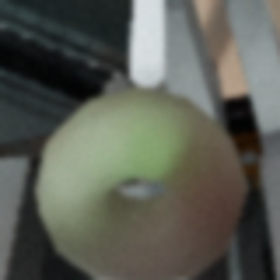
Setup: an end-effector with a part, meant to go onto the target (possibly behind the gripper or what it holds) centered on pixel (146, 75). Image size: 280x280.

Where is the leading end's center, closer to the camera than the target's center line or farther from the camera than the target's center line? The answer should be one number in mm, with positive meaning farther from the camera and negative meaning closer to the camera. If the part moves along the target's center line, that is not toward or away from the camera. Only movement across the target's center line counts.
8
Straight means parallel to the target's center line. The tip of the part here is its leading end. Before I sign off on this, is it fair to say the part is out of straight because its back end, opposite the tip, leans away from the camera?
No
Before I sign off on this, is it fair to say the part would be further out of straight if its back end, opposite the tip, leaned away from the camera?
No
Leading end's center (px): (142,161)
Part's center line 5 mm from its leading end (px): (140,197)
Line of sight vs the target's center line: 36°
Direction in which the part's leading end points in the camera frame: [0.05, -0.36, 0.93]
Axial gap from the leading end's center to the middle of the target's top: 2 mm
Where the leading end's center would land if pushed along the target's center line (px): (143,144)
